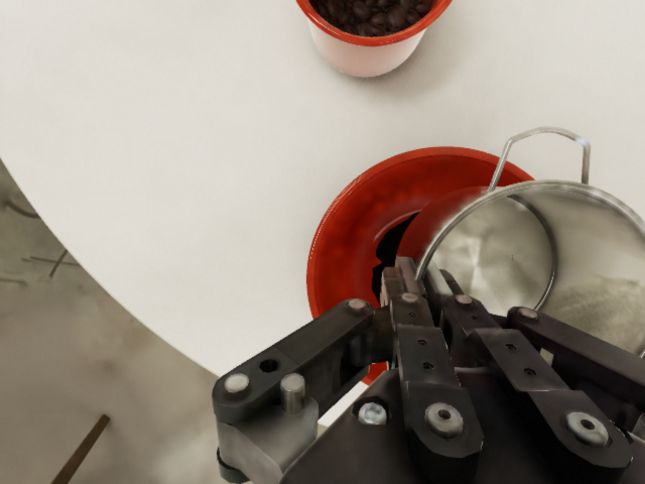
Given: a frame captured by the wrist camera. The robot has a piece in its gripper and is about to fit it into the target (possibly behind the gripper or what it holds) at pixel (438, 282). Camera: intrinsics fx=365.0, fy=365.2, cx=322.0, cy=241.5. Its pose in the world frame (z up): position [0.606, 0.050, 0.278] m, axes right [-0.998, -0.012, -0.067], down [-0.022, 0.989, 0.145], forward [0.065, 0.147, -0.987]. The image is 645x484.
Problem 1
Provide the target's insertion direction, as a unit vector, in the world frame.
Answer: [0.00, 0.00, -1.00]
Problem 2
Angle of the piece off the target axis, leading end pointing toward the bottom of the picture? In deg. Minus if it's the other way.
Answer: -1
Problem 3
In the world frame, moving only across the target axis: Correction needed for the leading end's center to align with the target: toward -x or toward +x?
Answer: +x
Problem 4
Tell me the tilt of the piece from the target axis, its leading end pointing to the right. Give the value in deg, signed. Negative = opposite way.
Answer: -1
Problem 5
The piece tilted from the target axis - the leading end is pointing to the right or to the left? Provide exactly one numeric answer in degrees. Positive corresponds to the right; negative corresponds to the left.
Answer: -1
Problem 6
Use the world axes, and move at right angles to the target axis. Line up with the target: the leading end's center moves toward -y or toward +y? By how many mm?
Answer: +y, 13.3 mm
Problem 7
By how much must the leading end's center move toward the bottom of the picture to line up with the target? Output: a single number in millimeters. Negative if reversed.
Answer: 13.1
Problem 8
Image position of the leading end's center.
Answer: (474, 266)
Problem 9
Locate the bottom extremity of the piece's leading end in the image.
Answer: (469, 341)
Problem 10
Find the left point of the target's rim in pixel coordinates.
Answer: (313, 280)
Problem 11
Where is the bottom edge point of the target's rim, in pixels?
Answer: (432, 398)
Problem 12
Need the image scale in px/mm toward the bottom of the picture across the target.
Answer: 1.6
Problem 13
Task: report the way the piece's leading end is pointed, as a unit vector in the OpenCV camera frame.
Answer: [0.05, -0.16, 0.99]
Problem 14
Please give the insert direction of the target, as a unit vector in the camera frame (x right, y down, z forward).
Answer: [0.07, -0.15, 0.99]
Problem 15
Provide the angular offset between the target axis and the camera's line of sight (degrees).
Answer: 20°
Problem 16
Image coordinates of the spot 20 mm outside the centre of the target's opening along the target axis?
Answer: (447, 291)
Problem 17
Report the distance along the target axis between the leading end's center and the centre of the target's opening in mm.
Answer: 14.4 mm
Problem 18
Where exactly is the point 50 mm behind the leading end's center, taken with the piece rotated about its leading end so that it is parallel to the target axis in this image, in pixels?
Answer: (515, 291)
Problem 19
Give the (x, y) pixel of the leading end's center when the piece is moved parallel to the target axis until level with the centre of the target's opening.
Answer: (466, 261)
